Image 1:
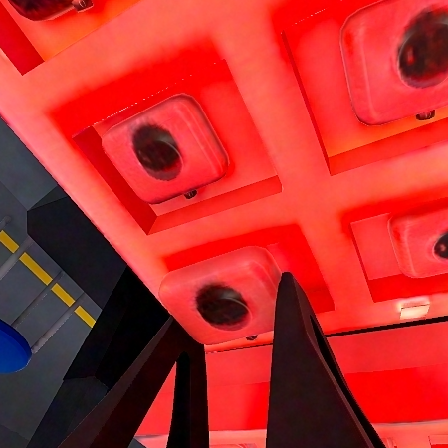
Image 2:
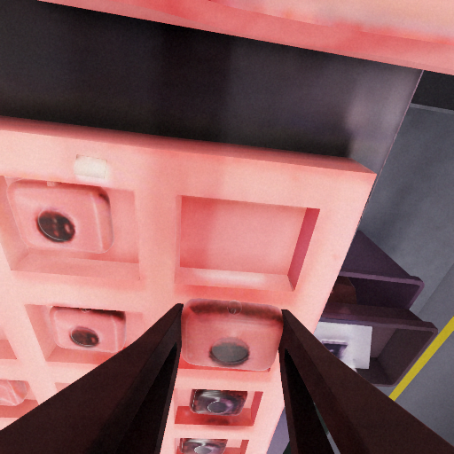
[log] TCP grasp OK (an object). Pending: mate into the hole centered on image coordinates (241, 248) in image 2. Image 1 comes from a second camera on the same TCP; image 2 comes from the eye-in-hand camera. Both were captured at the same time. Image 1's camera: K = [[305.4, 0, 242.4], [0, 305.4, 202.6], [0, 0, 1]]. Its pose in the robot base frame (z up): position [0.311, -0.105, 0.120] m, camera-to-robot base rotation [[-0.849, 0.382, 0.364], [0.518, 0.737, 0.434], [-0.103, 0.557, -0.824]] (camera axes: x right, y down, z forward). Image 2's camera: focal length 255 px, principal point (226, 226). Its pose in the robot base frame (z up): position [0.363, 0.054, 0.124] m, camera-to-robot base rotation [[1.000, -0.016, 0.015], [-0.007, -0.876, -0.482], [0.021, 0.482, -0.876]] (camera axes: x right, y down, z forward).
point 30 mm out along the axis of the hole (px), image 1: (251, 352)

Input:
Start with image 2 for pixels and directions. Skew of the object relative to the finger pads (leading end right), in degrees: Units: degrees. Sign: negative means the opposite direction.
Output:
0
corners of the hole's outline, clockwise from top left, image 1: (173, 269), (304, 234), (337, 309), (220, 330)
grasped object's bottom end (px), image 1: (230, 290)
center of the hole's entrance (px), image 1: (256, 289)
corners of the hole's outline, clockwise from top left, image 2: (175, 194), (320, 207), (294, 292), (173, 283)
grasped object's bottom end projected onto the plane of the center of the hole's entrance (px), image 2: (229, 291)

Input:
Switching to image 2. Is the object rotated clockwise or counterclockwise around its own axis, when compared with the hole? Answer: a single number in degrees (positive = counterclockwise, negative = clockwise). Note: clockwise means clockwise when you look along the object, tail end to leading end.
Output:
+1

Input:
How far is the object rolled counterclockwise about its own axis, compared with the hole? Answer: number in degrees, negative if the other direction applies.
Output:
+1
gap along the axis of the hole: 22.6 mm
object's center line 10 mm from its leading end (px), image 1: (227, 314)

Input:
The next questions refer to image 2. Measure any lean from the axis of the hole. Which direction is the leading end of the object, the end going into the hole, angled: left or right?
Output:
right

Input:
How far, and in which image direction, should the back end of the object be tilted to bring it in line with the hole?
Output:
3° to the right
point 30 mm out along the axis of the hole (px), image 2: (247, 295)

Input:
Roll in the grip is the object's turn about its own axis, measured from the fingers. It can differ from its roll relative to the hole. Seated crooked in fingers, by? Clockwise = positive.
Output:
+3°
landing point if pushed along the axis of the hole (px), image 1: (237, 247)
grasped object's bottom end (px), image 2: (230, 328)

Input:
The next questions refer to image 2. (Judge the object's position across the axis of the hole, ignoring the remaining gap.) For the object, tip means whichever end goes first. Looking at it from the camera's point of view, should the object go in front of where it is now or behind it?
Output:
front

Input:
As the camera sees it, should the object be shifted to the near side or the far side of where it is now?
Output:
the near side
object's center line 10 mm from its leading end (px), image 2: (229, 348)

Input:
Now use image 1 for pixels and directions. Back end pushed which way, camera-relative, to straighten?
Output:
Away from the camera.

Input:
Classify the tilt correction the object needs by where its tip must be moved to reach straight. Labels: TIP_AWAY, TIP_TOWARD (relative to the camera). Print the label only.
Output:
TIP_TOWARD
